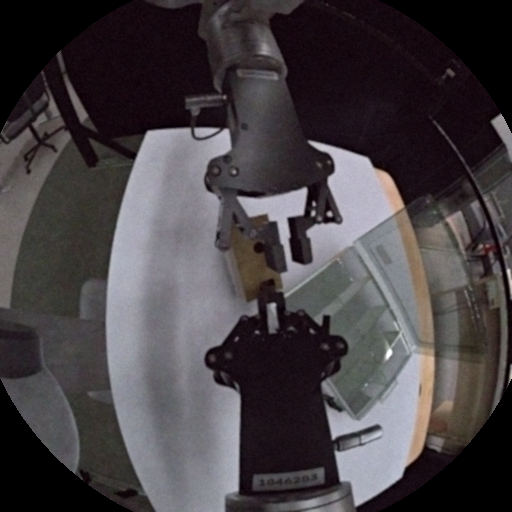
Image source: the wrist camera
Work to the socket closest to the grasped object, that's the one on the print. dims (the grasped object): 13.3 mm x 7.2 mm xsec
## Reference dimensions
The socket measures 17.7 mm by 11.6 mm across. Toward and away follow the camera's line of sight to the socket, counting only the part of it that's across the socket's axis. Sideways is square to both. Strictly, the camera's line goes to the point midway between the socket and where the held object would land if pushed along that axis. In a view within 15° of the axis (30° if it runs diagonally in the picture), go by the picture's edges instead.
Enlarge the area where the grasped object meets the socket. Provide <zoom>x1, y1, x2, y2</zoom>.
<zoom>230, 260, 330, 360</zoom>
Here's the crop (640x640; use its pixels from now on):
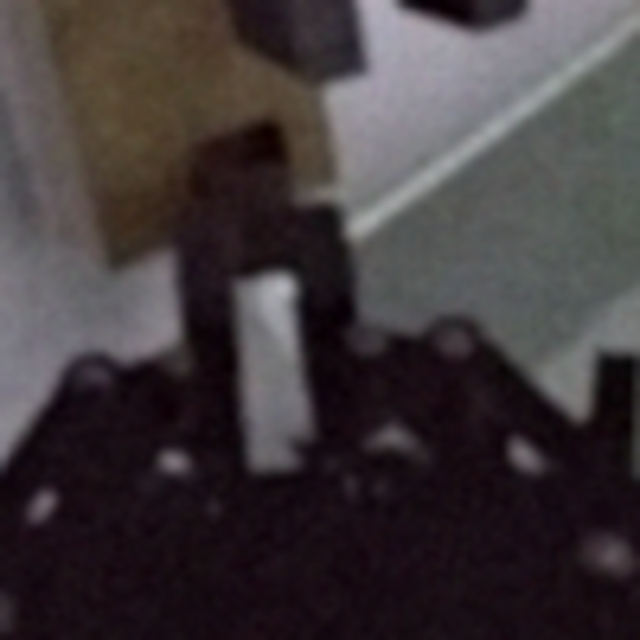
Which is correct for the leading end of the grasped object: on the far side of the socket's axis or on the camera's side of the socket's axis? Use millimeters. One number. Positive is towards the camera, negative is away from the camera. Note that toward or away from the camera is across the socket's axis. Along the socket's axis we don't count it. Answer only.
1.9
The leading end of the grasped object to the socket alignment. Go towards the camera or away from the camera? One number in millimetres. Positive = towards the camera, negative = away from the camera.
-1.9
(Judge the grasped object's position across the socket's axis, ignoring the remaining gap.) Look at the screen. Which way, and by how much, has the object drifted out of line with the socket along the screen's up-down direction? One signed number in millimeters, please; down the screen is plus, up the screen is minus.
+2.2 mm
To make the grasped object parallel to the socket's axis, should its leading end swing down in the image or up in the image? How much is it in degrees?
Down, 22 deg
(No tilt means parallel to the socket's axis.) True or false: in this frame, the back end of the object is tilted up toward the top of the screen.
False
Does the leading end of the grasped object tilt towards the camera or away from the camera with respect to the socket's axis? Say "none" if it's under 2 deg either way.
Away
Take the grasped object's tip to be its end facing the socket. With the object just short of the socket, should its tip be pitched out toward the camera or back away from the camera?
Out toward the camera
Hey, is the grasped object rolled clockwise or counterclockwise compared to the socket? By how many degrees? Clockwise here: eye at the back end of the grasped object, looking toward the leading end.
Clockwise, 4 deg
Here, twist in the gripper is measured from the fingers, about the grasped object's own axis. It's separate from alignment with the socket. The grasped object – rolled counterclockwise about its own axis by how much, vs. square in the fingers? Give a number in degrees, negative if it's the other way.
2
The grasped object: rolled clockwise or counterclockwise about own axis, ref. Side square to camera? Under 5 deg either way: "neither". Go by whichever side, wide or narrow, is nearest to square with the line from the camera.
neither
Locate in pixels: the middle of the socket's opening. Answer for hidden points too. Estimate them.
(239, 164)
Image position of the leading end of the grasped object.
(252, 186)
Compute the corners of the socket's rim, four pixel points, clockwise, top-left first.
(182, 148), (280, 112), (293, 178), (198, 216)
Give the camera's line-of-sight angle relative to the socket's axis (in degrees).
30 deg
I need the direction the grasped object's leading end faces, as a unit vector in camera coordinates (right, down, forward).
[0.01, -0.29, 0.96]
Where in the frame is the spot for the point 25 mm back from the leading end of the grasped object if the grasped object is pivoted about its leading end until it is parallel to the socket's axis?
(338, 228)
